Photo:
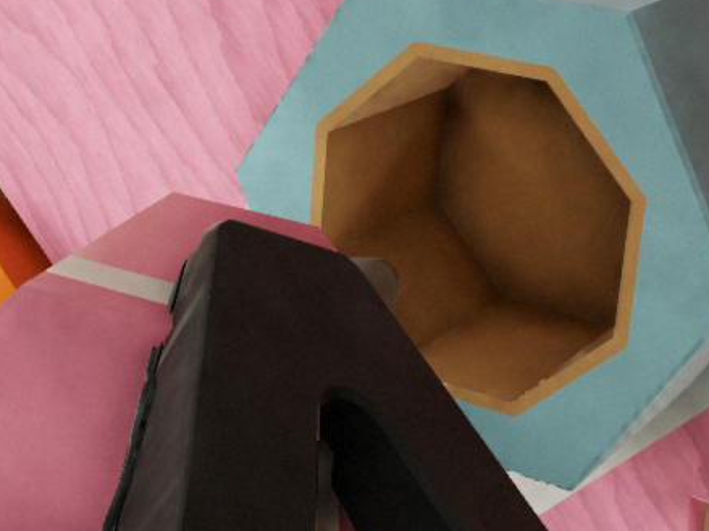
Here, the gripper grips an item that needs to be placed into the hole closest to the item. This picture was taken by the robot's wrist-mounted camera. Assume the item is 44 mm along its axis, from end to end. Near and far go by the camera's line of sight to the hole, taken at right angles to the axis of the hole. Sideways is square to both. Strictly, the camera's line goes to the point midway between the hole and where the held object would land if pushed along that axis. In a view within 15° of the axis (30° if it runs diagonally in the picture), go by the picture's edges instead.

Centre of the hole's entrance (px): (465, 231)
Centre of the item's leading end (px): (380, 277)
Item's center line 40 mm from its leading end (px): (129, 485)
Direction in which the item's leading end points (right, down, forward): [0.51, -0.35, 0.78]
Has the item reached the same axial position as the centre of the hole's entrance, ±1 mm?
No
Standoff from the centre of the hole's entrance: 14.7 mm
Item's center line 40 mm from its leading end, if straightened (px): (110, 421)
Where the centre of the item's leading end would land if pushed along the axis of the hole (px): (454, 238)
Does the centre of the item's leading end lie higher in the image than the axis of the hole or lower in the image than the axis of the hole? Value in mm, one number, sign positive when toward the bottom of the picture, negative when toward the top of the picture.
0.1
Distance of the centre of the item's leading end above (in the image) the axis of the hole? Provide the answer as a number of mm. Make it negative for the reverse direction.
-0.1
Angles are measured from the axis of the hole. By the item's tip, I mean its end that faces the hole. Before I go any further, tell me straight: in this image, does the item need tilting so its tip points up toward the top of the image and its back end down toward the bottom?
No
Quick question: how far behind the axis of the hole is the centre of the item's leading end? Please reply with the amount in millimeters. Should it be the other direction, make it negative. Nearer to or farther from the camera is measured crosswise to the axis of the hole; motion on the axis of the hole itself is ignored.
1.5
